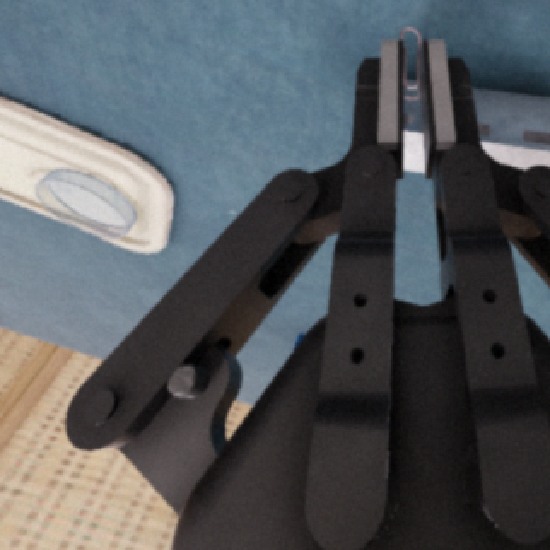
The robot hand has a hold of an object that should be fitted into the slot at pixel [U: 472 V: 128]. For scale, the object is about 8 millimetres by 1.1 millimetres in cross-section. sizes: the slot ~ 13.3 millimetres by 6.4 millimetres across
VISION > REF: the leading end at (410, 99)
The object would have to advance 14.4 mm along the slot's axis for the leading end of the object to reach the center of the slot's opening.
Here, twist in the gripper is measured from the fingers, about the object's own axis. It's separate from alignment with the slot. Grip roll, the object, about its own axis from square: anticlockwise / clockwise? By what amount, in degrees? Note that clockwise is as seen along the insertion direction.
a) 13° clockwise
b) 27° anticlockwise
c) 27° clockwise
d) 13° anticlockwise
a
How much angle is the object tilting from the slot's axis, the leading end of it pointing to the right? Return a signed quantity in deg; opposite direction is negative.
0
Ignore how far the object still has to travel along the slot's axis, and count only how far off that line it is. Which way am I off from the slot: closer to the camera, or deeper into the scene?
Closer to the camera.
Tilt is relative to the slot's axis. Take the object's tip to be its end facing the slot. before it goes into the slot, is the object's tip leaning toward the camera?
yes
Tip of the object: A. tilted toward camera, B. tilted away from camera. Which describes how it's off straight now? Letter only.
A
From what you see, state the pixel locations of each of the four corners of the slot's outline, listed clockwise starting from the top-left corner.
(455, 120), (491, 124), (490, 136), (454, 131)
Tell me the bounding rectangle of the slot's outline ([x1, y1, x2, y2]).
[454, 120, 491, 136]
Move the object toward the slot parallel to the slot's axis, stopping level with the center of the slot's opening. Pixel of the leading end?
(410, 129)
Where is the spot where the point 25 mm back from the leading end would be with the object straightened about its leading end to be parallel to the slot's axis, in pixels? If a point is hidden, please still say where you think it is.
(411, 38)
